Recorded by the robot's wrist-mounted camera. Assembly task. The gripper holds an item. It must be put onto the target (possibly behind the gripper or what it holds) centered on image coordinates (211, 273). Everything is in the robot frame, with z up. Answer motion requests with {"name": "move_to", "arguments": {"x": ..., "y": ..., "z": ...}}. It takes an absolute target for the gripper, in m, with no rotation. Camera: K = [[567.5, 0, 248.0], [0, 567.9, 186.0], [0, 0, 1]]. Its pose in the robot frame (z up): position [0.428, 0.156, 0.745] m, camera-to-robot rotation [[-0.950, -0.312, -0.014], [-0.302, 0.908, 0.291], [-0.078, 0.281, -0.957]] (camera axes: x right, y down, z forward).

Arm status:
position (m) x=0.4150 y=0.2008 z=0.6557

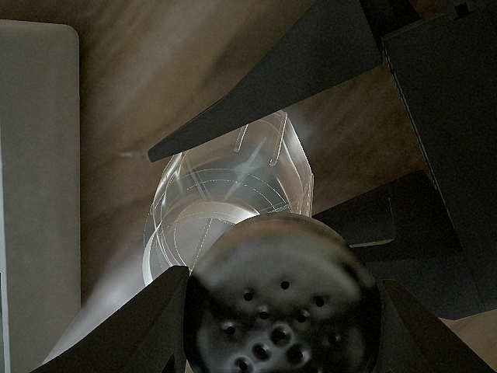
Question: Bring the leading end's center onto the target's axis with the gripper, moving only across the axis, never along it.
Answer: {"name": "move_to", "arguments": {"x": 0.4292, "y": 0.2053, "z": 0.6557}}
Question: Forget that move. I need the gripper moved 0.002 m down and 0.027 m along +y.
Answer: {"name": "move_to", "arguments": {"x": 0.4150, "y": 0.2278, "z": 0.6537}}
